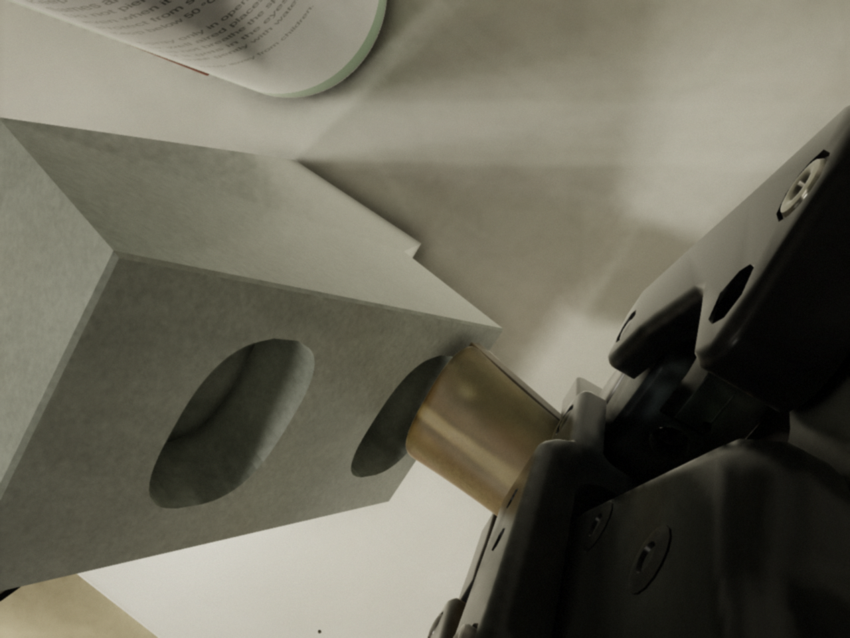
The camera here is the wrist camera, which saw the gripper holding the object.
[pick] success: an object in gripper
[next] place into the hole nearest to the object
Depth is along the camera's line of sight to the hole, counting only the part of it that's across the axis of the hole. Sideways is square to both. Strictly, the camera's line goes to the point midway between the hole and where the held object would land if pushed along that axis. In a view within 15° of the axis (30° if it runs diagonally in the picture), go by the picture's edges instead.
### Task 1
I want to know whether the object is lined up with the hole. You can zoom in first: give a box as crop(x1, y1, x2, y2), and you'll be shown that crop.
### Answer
crop(240, 200, 600, 560)
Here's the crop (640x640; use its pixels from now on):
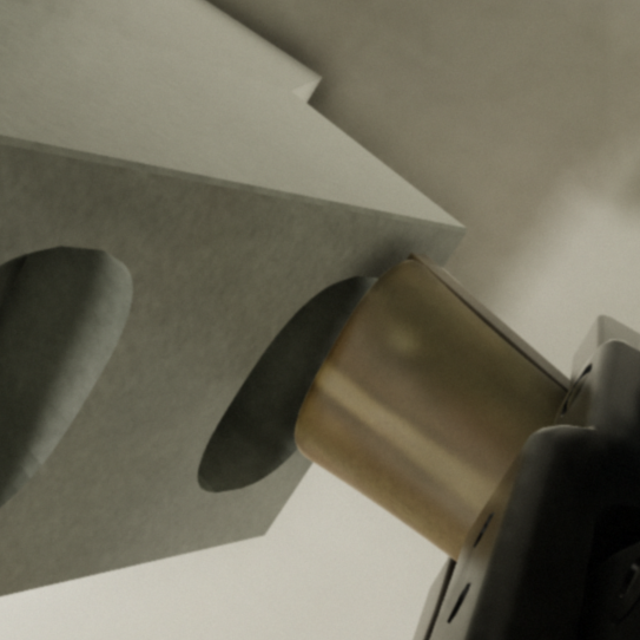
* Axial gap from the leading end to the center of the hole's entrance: 3.2 mm
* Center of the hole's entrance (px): (296, 386)

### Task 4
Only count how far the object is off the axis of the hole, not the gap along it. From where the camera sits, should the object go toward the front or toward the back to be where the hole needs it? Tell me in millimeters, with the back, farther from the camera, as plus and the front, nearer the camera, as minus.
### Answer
-1.1 mm

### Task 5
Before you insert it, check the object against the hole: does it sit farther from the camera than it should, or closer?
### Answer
Farther
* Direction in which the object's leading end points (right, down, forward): [-0.70, -0.50, 0.50]

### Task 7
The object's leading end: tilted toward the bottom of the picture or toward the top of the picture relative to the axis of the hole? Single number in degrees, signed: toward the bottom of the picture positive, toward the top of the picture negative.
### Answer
4
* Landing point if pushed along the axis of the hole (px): (346, 336)
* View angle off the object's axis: 65°
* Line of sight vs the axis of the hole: 65°
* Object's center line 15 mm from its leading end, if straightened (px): (437, 419)
